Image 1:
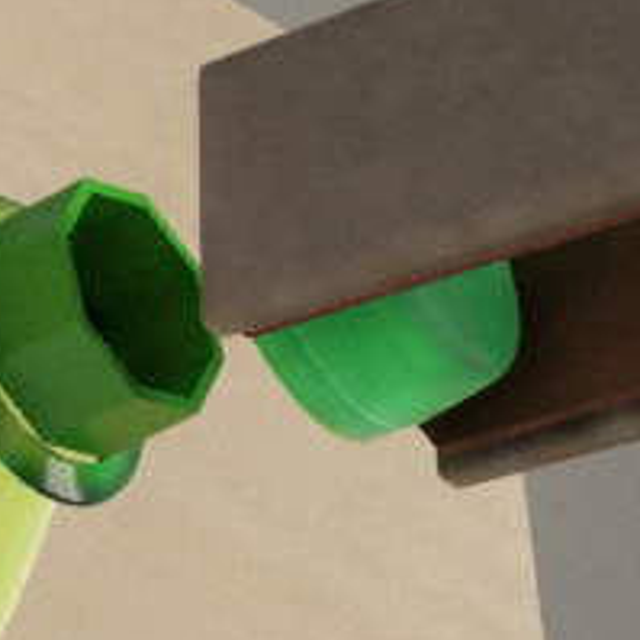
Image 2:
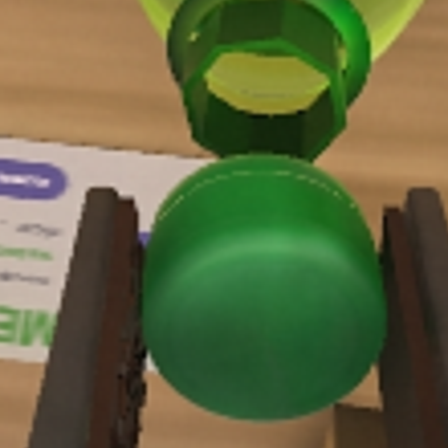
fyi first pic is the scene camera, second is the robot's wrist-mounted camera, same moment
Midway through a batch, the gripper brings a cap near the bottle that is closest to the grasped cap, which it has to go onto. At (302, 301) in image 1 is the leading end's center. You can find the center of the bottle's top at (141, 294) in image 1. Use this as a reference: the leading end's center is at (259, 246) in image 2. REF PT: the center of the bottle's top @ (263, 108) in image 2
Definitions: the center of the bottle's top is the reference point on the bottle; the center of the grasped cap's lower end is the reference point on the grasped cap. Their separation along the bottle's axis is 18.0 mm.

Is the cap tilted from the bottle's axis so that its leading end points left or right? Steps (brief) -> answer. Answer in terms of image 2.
Leading end at (259, 246)
10 mm back along its center line: (262, 302)
If it were straight, that would be at (255, 307)
The difference has a component of 7.1 px right
At about 8.17 px/mm, that's 7.1 / 8.17 = 0.9 mm
Its tail end leans asin(0.9 / 10) = 5° that way, so its leading end points left
So: left

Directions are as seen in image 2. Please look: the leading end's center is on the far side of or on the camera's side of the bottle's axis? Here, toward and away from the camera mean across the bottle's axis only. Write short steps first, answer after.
Image 2: leading end at (259, 246), bottle at (263, 108)
Image 1: leading end at (302, 301), bottle at (141, 294)
Let g be the gap along the axis, d the offset away from image 2's camera, and s the offset to the right in image 2
s ≈ 1.0 mm
In image 2 it looks 17.8 mm out along the axis: 0.61 g + 0.79 d = 17.8
In image 1 it looks 13.0 mm out along the axis: 0.86 g - 0.32 d + 0.4 s = 13.0
Solving: g = 17.9 mm, d = 8.7 mm
So: far side

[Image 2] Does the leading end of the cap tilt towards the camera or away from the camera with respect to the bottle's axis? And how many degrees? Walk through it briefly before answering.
Leading end at (259, 246)
10 mm back along its center line: (262, 302)
If it were straight, that would be at (255, 307)
The difference has a component of 5.3 px towards the camera
At about 5.93 px/mm, that's 5.3 / 5.93 = 0.9 mm
Its tail end leans asin(0.9 / 10) = 5° that way, so its leading end points away from the camera
So: away, 5 degrees

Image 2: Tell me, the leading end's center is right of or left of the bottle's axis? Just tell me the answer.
right
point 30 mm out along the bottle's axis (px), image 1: (390, 169)
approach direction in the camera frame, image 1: [-0.75, 0.39, 0.53]
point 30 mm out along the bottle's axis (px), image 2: (250, 267)
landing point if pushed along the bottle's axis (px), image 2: (266, 155)
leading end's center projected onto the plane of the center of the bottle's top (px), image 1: (154, 375)

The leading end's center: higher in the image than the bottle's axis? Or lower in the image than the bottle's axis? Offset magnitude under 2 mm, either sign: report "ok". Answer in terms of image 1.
lower

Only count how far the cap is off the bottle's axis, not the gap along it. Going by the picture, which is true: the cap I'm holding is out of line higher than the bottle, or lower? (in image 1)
lower
